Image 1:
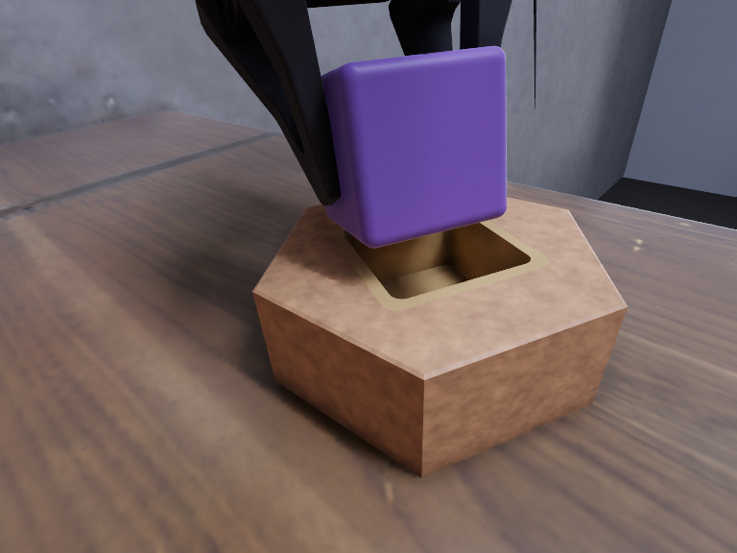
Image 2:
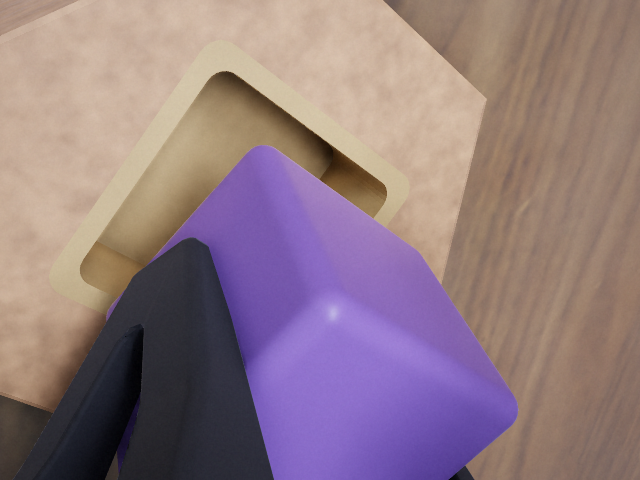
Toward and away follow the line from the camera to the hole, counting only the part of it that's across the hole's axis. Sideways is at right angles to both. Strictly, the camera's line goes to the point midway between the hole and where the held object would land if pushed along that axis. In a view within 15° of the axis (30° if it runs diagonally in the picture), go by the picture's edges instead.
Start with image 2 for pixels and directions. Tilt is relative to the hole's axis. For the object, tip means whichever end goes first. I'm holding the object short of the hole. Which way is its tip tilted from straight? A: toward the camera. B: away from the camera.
A
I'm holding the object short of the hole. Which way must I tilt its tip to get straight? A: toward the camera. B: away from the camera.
B
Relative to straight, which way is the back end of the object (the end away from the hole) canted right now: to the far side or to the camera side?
Far side
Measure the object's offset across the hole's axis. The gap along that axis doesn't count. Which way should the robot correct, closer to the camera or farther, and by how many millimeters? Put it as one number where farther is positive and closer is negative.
-6.0 mm
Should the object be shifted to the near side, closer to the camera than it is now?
Yes
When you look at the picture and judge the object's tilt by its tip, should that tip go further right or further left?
The tip should go further left.
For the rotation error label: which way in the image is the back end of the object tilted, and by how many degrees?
Left, 11.2°
